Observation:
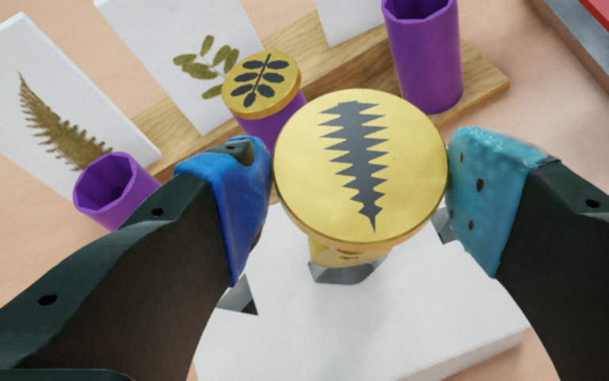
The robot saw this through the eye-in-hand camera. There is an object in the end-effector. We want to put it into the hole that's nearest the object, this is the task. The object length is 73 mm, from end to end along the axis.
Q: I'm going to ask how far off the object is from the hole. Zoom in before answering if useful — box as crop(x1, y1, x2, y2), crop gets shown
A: crop(240, 80, 450, 290)
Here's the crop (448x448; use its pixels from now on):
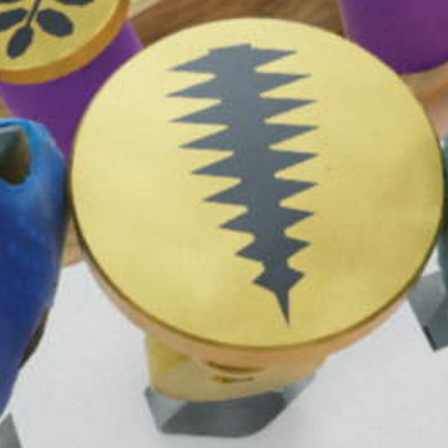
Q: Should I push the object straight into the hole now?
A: Yes. It's lined up and straight, so slide it straight in.
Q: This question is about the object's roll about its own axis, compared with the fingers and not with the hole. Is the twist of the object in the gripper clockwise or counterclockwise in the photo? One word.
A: counterclockwise
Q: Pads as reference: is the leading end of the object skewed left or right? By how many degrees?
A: 0 degrees
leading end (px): (231, 376)
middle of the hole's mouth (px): (230, 383)
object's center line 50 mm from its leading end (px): (245, 257)
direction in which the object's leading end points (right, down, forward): [0.05, 0.42, 0.91]
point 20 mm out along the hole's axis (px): (236, 345)
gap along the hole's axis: 4.1 mm
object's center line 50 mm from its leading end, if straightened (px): (252, 256)
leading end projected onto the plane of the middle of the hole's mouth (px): (230, 383)
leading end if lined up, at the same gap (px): (231, 376)
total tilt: 1 degree
